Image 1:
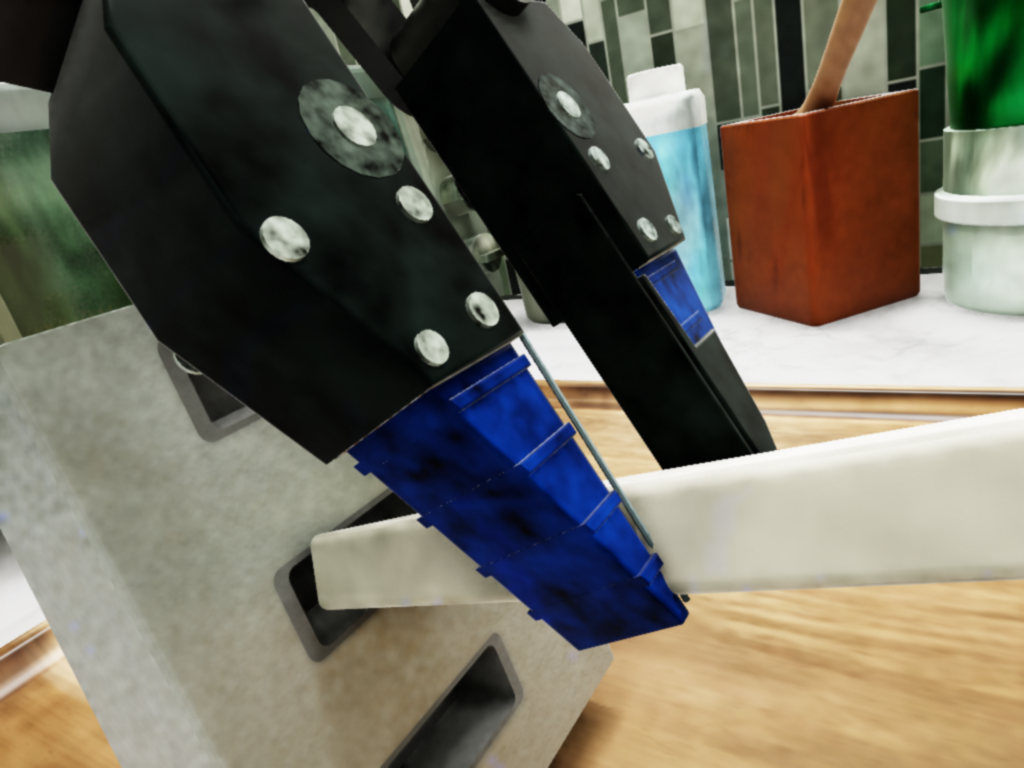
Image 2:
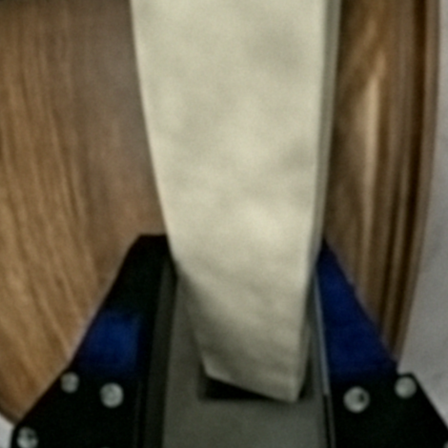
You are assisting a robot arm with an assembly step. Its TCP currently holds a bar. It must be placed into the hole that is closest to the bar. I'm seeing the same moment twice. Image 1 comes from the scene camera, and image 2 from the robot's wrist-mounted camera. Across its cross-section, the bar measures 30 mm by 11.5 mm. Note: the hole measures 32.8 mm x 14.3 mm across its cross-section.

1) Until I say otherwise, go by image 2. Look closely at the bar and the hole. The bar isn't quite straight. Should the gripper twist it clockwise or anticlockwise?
anticlockwise
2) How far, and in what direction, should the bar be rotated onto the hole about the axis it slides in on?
21.6 degrees counterclockwise
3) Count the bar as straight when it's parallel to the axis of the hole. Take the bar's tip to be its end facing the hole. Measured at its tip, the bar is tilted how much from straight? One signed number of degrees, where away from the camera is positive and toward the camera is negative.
+4.2°
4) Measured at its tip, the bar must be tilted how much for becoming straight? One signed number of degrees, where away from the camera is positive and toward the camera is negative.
-4.2°
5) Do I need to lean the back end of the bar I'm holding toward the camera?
No.
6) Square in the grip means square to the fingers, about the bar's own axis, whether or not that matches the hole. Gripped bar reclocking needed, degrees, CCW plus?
+20.5°
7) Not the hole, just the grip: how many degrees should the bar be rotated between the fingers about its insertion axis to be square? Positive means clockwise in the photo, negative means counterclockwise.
-20.5°
